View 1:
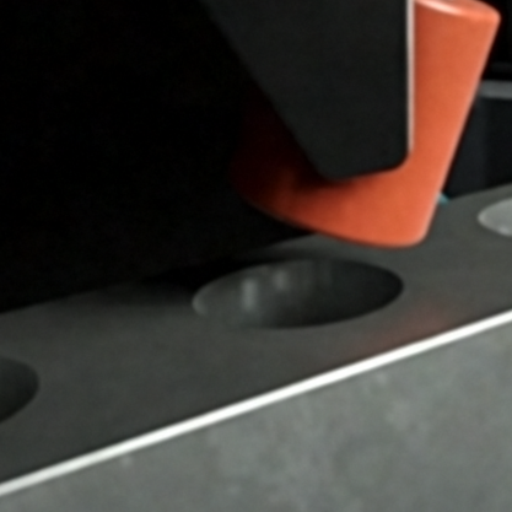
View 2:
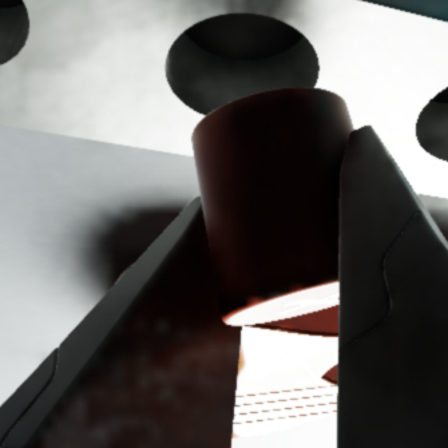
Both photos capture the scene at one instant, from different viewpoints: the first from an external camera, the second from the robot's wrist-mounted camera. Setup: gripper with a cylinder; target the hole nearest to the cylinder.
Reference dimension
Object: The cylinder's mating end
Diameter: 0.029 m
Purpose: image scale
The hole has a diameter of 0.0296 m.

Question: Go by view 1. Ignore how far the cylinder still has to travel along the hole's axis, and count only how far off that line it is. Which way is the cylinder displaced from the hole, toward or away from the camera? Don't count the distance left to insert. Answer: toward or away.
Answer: away
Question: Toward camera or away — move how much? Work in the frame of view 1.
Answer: 2.7 mm toward the camera.
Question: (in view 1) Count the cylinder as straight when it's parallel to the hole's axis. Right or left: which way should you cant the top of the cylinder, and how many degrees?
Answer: Left, 21.6 degrees
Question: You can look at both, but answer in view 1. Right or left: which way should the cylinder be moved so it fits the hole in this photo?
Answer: left
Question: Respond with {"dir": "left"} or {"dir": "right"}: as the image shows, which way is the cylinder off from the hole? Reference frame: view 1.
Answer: {"dir": "right"}
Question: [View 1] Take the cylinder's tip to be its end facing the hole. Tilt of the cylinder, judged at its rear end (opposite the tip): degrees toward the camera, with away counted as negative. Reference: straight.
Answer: 3.5°
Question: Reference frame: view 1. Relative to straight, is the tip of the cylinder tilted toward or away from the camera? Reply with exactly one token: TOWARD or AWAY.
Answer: AWAY
